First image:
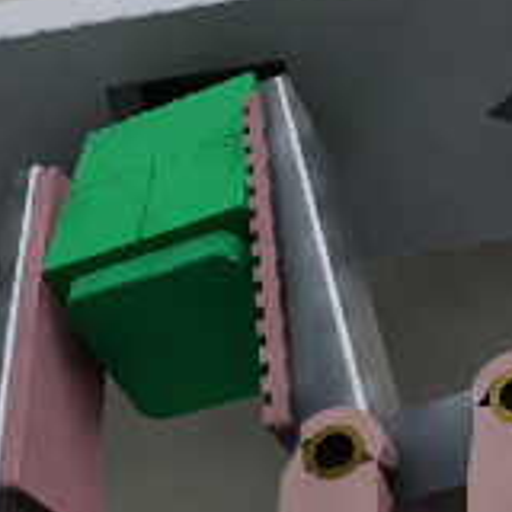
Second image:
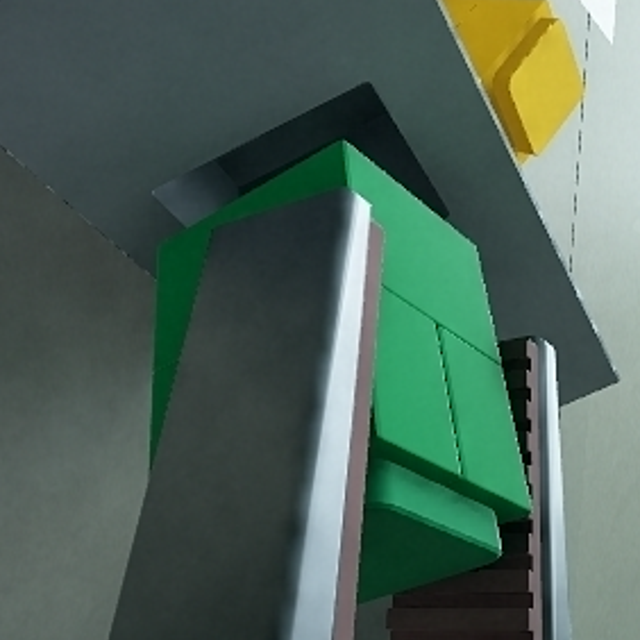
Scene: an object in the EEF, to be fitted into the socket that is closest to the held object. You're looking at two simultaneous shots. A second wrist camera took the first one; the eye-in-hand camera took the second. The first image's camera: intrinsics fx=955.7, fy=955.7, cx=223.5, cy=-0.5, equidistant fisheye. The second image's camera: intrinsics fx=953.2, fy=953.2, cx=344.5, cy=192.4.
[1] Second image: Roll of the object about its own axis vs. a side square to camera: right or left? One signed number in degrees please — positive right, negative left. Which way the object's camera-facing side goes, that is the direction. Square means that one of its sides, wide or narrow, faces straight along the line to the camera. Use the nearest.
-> -35

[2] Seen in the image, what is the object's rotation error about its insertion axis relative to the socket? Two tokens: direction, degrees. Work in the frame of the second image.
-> anticlockwise 14

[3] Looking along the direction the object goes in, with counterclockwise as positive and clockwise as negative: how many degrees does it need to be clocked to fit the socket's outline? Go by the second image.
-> -14°

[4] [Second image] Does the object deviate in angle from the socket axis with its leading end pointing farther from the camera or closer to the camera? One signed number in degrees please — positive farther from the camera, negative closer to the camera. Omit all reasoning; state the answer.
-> -2

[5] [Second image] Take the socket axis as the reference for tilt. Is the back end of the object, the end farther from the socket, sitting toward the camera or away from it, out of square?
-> Away from it

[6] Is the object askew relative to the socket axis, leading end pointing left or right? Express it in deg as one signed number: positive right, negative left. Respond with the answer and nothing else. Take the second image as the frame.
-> 9

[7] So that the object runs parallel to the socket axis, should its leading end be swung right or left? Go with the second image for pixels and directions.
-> left

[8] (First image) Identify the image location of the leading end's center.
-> [207, 176]

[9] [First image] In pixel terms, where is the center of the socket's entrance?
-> [210, 157]

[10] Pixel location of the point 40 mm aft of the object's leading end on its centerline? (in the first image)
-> [187, 329]

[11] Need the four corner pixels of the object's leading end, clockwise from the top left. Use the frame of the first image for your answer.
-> [86, 134], [252, 70], [325, 214], [168, 267]

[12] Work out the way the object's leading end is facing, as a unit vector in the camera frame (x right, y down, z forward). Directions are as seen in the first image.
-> [0.06, -0.39, 0.92]

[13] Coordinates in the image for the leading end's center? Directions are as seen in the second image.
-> [321, 246]

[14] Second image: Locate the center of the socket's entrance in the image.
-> [310, 204]

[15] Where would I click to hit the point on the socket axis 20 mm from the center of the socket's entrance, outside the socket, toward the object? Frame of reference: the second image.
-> [342, 316]

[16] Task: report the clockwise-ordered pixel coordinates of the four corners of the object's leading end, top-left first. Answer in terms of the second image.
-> [155, 245], [342, 137], [478, 247], [304, 330]

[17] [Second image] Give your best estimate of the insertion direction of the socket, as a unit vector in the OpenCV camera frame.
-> [-0.23, -0.72, 0.66]

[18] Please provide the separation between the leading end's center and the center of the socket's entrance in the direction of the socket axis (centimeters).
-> 0.8 cm

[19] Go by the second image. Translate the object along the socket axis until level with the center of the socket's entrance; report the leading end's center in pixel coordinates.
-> [309, 206]

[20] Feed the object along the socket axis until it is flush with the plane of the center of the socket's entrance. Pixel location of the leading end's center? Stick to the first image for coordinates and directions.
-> [212, 159]
